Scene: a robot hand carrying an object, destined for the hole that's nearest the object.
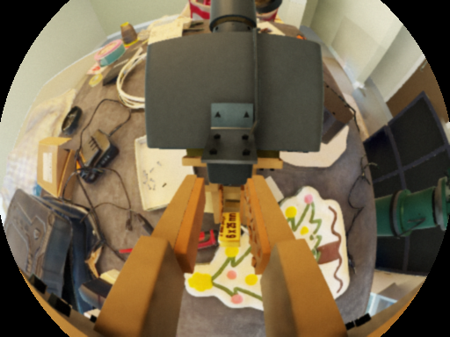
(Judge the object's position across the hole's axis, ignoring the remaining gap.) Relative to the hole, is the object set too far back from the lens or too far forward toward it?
Too far back from the lens, 11.3 mm.
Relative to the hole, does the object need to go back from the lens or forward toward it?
Forward toward the lens, 11.3 mm.
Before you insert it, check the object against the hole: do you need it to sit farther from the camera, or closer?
Closer
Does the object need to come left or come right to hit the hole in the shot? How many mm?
Right, 2.0 mm
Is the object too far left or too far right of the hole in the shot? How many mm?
Left, 2.0 mm
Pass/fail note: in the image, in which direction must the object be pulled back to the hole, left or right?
Right
